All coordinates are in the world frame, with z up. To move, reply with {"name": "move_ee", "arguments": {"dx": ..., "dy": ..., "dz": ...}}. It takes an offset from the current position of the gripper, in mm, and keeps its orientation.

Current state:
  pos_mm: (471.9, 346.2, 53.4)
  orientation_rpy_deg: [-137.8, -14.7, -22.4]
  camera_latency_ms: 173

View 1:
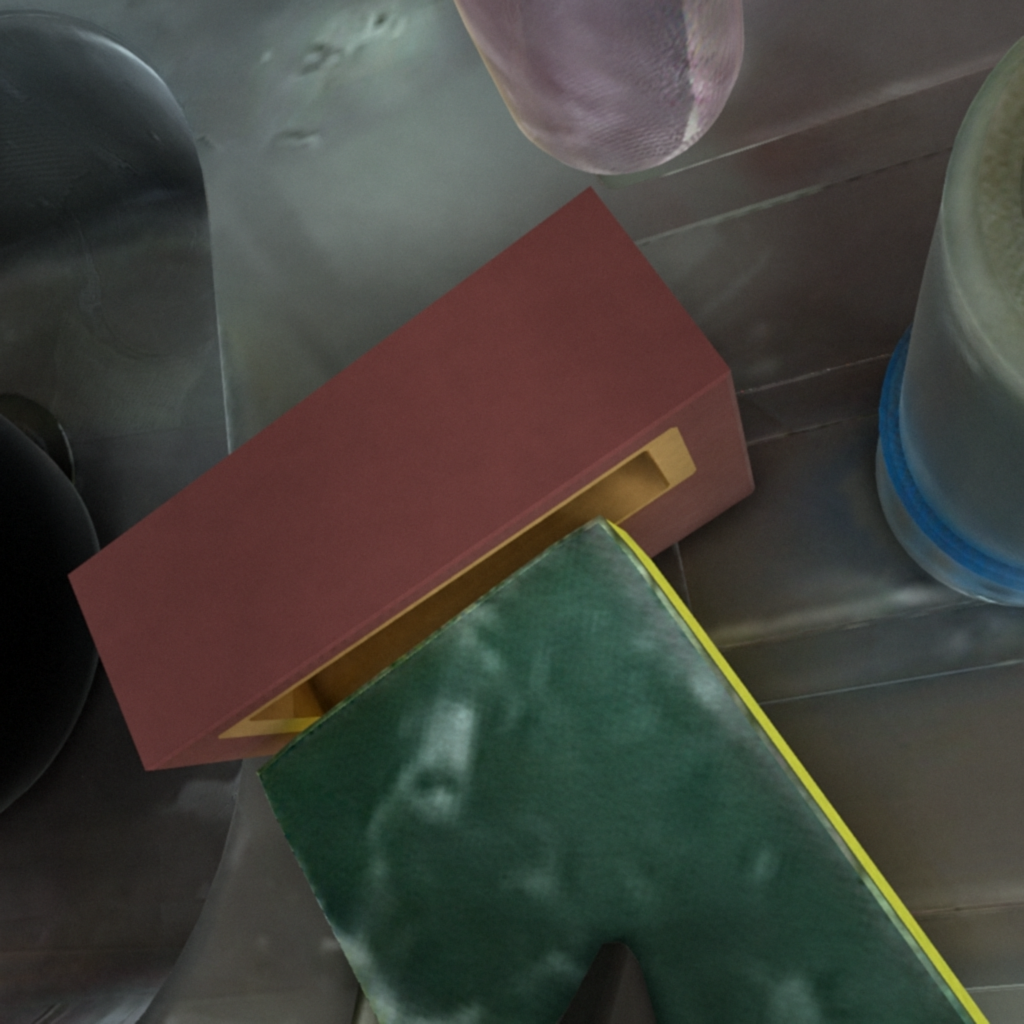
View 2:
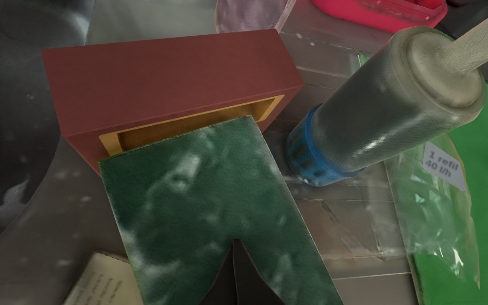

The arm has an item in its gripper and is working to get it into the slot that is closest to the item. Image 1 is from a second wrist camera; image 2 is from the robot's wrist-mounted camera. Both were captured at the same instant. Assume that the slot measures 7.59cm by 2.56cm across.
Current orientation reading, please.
[-137.8, -14.7, -22.4]

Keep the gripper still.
{"name": "move_ee", "arguments": {"dx": 0.0, "dy": 0.0, "dz": 0.0}}
